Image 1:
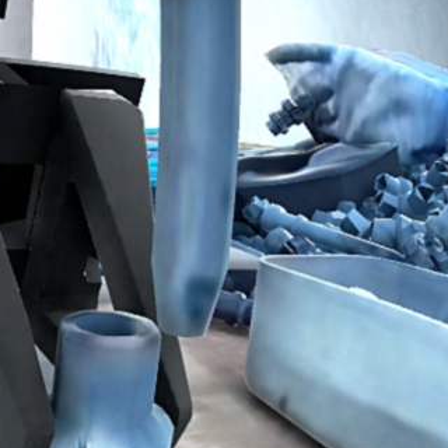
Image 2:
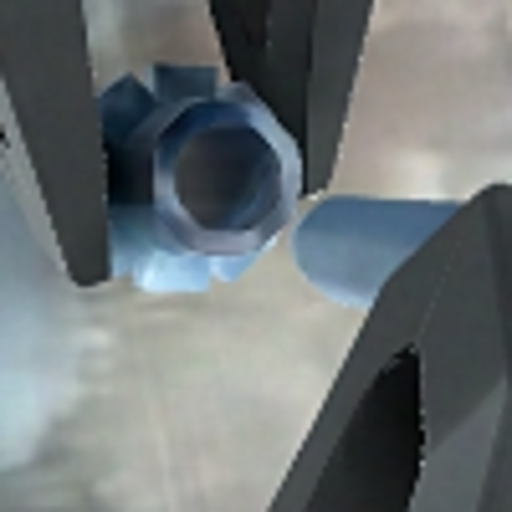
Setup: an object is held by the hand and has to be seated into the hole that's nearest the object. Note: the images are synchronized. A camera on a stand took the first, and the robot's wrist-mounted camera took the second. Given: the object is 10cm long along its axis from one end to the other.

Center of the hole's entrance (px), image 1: (109,324)
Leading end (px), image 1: (182,328)
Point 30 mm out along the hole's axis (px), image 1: (122,113)
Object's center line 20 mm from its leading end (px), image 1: (196,181)
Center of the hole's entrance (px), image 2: (228,177)
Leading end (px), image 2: (322,243)
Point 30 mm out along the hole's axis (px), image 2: (332,175)
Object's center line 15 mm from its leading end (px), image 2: (376,250)
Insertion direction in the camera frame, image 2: [-0.33, 0.03, 0.94]
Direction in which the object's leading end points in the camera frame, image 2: [-0.33, 0.02, 0.94]
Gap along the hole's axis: 1.4 mm
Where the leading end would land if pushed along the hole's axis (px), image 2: (318,243)
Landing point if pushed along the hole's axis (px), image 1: (181,338)
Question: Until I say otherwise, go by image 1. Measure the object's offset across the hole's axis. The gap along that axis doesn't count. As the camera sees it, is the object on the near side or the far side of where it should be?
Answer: the near side
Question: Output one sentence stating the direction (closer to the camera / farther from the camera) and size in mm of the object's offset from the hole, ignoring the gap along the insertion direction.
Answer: The object is 3.2 mm closer to the camera.
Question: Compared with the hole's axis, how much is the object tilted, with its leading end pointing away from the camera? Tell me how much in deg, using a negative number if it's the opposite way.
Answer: 1
